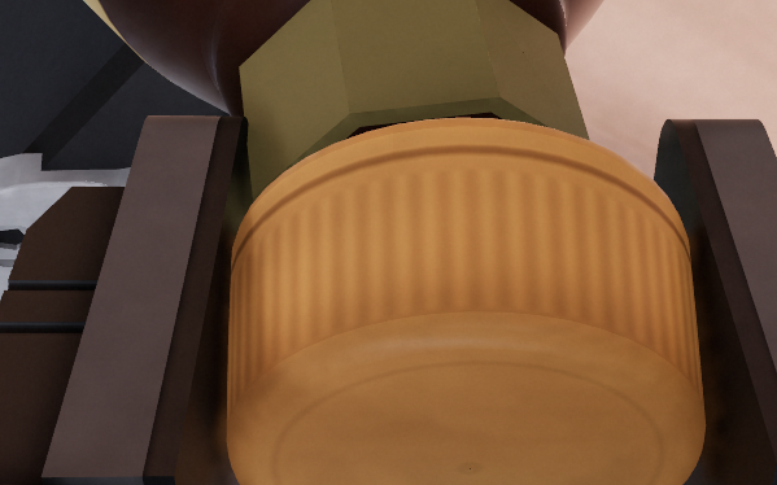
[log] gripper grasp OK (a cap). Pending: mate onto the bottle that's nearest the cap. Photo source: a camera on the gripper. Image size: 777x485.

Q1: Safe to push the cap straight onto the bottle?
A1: No. Tilt the cap's rear end 8° right, pivoting on its leading end. Move the cap 1.8 mm left and 2.3 mm to the far side. Then guide it straight on.
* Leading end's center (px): (462, 263)
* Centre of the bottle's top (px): (428, 221)
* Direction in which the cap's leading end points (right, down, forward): [-0.06, -0.79, 0.61]
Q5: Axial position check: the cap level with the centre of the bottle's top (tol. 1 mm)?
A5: No
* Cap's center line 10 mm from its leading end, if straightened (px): (488, 381)
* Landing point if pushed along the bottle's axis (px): (448, 197)
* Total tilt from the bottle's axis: 8°
